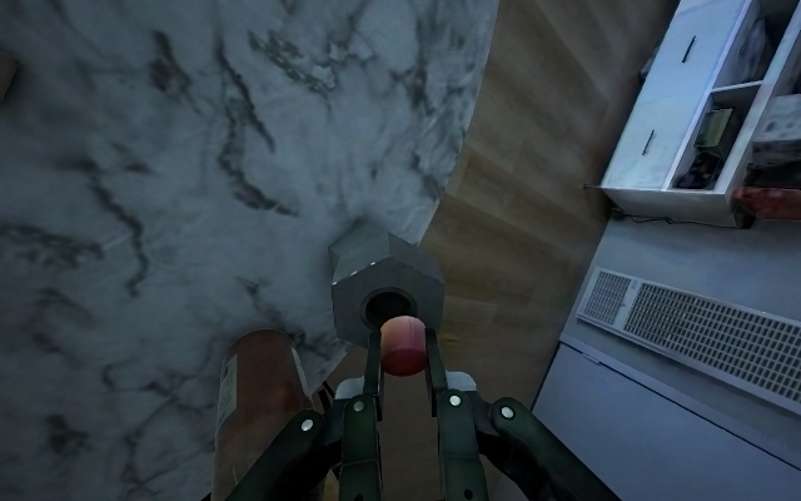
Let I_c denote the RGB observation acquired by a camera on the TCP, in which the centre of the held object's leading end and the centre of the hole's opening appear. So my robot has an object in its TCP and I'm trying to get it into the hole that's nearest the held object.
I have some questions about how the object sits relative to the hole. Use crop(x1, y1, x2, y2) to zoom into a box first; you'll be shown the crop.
crop(350, 250, 480, 380)
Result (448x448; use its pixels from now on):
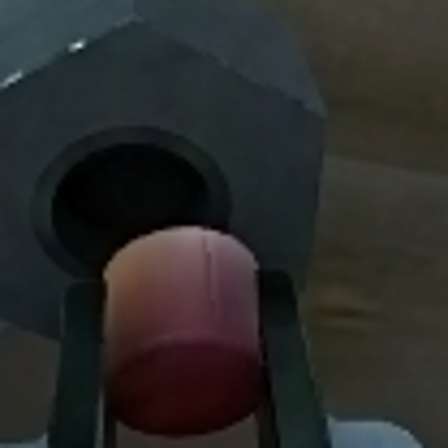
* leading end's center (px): (180, 280)
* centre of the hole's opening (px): (131, 212)
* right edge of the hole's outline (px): (212, 206)
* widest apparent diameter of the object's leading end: 156 px
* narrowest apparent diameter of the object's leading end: 101 px
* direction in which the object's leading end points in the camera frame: [-0.06, -0.58, 0.81]
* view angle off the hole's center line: 38°
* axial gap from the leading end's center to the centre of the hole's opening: 18.7 mm
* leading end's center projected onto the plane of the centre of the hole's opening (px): (173, 206)
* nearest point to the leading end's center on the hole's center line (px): (134, 286)
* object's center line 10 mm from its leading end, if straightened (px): (185, 327)
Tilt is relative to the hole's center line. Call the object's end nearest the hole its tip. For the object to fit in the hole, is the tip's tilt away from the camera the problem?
No
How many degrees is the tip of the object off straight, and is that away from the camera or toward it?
10°, toward the camera
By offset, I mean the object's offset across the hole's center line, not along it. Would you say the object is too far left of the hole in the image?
No
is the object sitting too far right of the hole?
yes
